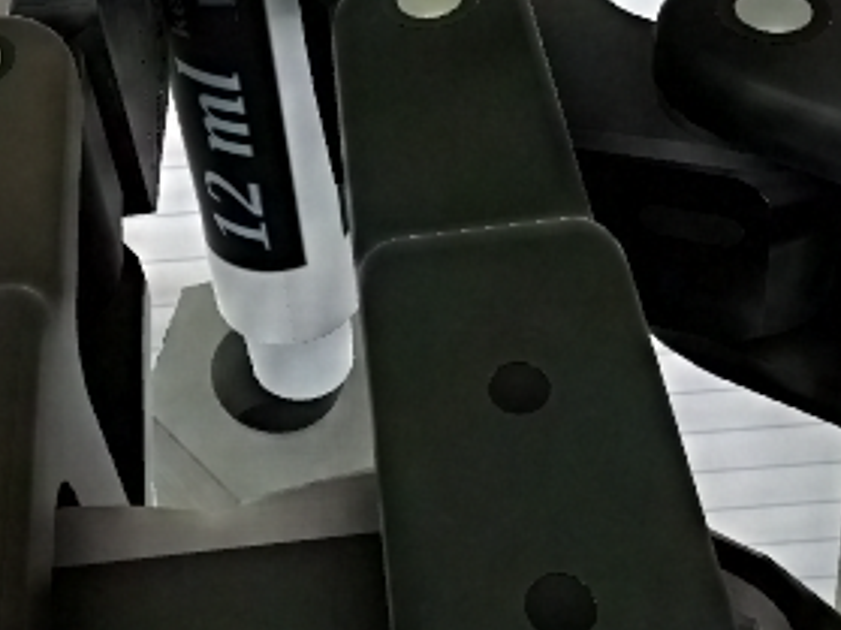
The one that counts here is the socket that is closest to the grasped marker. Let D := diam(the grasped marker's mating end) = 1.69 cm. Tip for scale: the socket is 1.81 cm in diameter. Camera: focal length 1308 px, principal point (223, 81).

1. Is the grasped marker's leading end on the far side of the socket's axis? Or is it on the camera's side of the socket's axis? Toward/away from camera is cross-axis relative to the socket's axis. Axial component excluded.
Camera's side
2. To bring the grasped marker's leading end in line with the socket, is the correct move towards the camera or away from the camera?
Away
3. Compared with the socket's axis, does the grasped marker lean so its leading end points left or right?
Right
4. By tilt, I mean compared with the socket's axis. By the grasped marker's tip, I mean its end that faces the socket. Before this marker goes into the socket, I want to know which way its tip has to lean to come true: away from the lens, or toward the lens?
Away from the lens
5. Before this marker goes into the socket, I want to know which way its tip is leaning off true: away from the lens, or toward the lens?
Toward the lens
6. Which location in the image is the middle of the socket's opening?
(277, 371)
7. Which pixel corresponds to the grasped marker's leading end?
(302, 358)
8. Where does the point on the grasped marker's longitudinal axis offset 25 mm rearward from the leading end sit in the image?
(276, 207)
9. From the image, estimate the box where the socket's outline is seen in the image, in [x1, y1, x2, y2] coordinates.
[210, 313, 343, 433]
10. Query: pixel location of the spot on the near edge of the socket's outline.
(276, 433)
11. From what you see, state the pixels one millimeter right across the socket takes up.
7.4
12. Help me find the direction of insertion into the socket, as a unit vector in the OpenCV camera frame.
[0.03, 0.65, 0.76]
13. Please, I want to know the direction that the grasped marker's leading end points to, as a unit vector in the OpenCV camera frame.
[0.15, 0.78, 0.61]
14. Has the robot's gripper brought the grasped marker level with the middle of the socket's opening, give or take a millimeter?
No
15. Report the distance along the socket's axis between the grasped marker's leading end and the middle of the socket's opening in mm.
20.8 mm
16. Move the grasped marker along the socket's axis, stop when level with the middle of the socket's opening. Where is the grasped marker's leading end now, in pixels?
(300, 436)
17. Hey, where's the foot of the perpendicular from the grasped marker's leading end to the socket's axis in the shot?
(276, 290)
